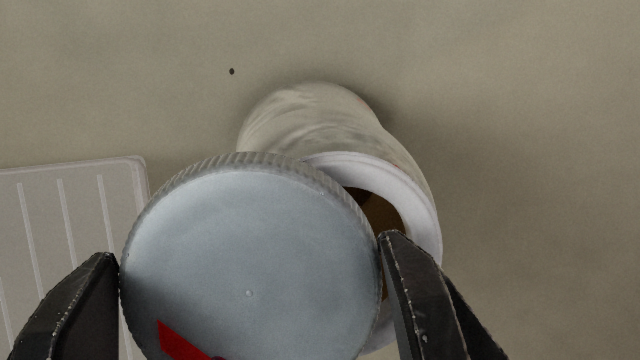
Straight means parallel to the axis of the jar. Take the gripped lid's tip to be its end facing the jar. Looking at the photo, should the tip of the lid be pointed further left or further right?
It should be pointed further left.
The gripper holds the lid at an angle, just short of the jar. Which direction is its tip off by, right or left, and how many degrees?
Right, 4 degrees
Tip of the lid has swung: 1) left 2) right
2
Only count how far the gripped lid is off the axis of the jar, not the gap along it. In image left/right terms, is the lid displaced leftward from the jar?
Yes
